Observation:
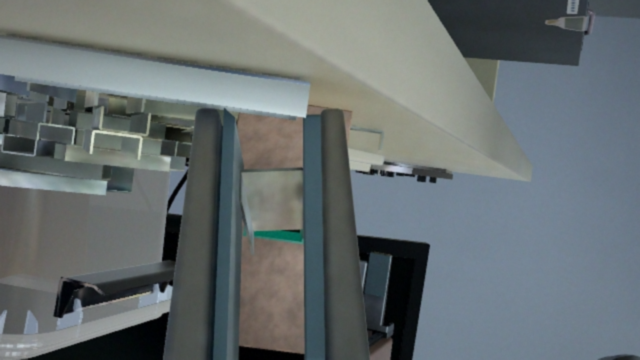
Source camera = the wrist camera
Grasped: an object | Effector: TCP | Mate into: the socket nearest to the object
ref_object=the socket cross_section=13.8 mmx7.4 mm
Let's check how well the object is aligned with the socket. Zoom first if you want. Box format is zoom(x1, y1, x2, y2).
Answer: zoom(170, 150, 380, 360)
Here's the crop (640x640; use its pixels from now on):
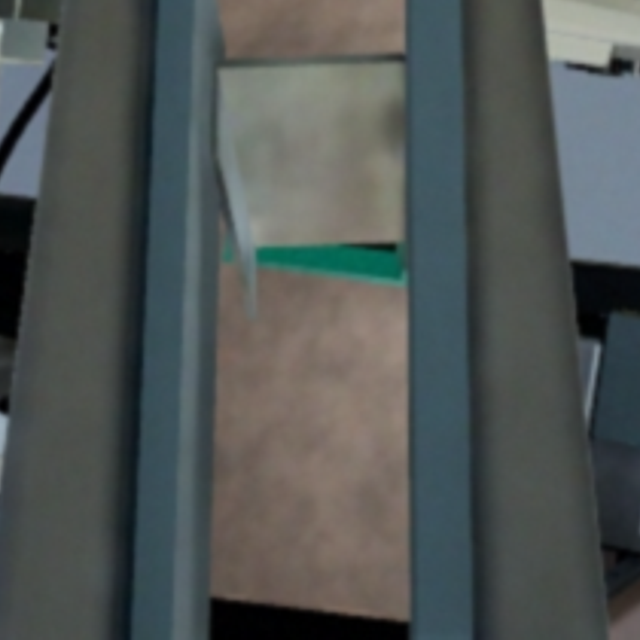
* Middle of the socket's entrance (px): (324, 224)
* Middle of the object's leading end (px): (331, 275)
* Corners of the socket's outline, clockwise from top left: (246, 167), (415, 190), (402, 280), (234, 257)
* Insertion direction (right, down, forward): [-0.05, -0.03, 1.00]
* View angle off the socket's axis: 5°
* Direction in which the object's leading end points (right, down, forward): [-0.02, 0.38, 0.93]
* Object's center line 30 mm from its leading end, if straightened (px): (329, 332)
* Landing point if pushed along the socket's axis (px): (331, 258)
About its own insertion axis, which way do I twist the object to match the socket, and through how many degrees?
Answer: Clockwise, through 10 degrees.
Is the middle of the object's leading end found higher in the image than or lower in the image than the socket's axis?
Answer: Lower
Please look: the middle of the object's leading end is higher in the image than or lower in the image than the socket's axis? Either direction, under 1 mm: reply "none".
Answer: Lower
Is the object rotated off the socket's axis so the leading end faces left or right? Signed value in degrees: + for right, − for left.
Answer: +2
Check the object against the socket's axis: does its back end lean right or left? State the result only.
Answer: Left
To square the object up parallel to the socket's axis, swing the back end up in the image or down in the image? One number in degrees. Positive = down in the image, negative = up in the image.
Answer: +24
